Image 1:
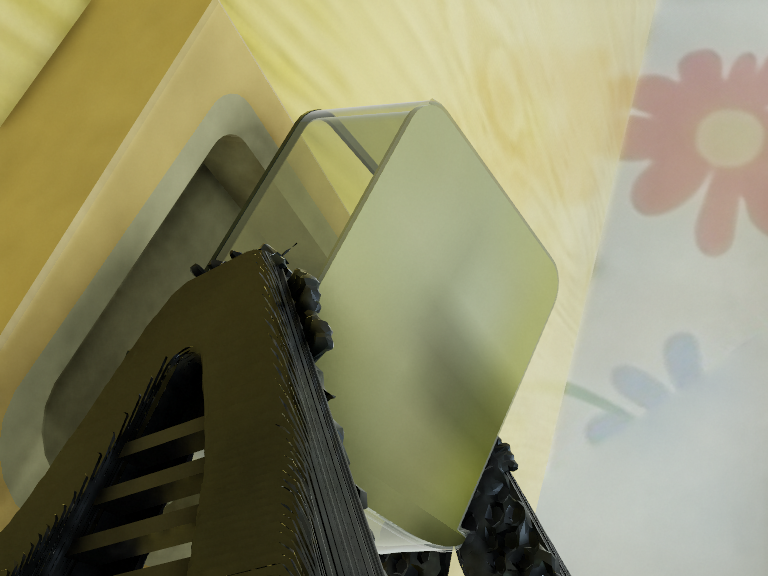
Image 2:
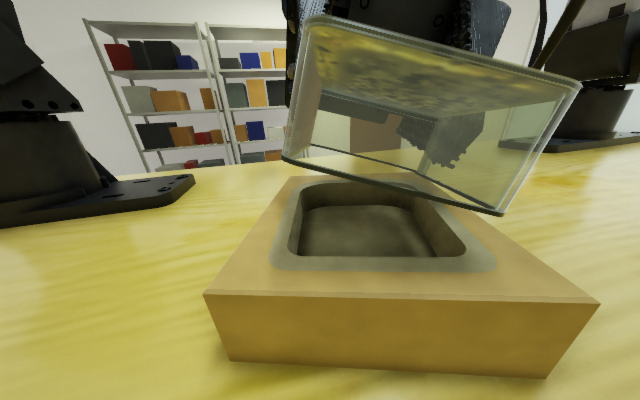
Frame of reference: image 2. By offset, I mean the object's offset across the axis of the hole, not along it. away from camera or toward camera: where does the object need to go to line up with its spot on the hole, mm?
away from camera, 6.1 mm
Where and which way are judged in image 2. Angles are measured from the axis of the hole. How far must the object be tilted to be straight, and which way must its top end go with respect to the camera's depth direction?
8 degrees, top end toward the camera
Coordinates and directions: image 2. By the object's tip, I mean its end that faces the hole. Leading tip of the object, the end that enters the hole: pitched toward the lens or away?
Toward the lens
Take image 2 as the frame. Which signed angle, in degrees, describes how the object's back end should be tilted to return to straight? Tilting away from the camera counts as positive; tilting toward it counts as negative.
-8°
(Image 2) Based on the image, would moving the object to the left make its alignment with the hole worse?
No
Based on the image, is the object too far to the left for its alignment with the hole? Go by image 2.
No
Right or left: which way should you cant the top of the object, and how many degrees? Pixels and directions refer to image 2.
Left, 16 degrees
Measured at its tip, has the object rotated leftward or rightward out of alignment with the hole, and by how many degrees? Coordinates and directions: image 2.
Leftward, 16°
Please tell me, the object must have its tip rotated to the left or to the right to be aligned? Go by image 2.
To the right.
